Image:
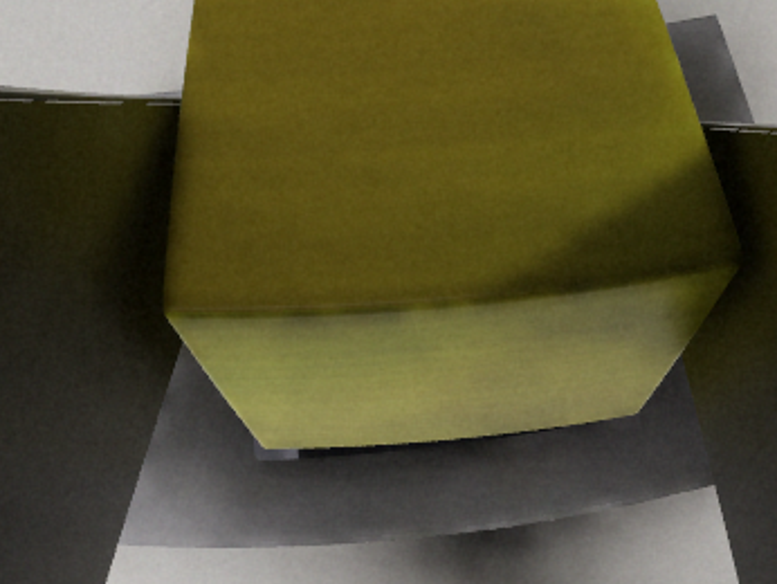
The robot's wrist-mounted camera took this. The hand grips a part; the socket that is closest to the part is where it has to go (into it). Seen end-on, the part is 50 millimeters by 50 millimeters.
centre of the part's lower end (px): (434, 276)
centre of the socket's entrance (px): (421, 272)
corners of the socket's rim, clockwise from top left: (243, 136), (564, 93), (635, 413), (255, 460)
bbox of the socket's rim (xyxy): [243, 93, 635, 460]
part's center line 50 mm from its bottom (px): (432, 66)
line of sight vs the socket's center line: 18°
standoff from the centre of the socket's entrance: 8.9 mm
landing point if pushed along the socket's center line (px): (439, 292)

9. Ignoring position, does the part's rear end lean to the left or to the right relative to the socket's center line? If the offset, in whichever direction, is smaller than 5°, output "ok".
right

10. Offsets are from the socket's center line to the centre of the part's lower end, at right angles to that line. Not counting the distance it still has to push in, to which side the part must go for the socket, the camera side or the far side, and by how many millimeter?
To the far side, 4.0 mm.

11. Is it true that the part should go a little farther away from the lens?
Yes

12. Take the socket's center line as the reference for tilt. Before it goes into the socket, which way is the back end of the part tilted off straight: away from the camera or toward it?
The back end is tilted 6° away from the camera.

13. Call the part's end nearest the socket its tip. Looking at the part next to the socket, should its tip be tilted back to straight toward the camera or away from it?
Its tip should be tilted back away from the camera.

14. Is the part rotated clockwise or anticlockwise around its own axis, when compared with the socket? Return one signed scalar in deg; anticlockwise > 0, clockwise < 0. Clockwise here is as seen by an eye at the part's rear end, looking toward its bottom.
-1
